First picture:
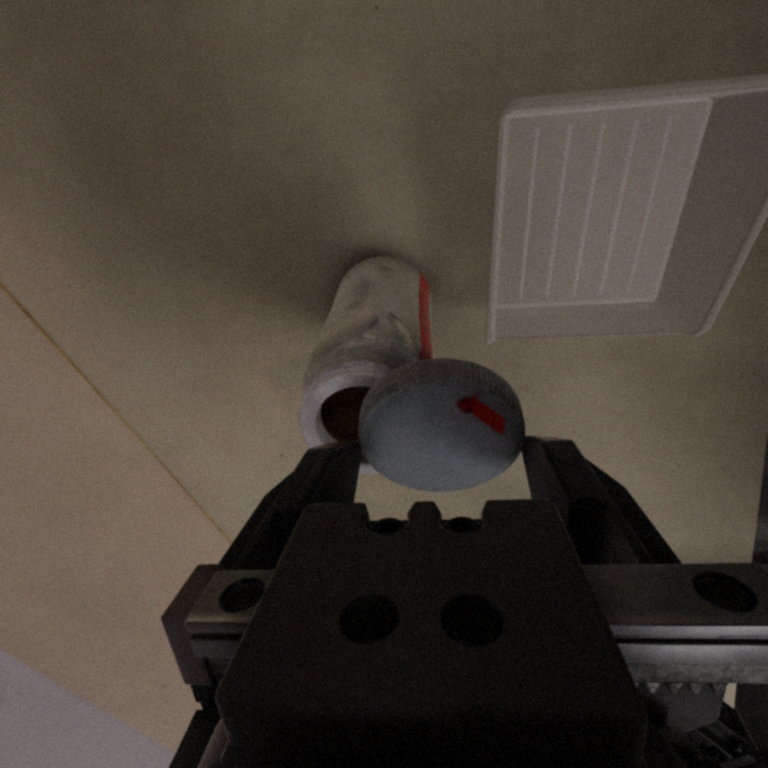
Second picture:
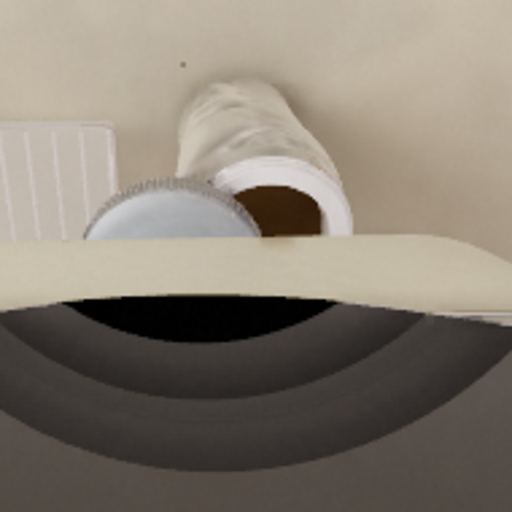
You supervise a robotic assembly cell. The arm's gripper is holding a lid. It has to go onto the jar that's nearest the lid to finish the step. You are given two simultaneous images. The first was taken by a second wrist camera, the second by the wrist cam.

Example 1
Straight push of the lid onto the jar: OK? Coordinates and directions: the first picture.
No. Tilt the lid's back end 5.4 degrees closer to the camera, pivoting on its leading end. Move the lid 0.025 m left and 0.008 m farther from the camera. Then slide it straight on.
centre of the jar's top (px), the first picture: (362, 429)
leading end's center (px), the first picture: (439, 421)
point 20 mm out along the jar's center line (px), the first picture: (355, 472)
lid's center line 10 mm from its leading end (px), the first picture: (440, 445)
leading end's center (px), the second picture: (171, 265)
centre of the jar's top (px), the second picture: (267, 242)
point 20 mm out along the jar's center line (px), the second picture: (279, 283)
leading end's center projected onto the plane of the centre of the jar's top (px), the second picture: (171, 258)
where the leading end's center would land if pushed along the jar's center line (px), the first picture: (438, 415)
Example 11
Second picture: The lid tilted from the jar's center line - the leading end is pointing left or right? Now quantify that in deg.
left, 1.0 degrees
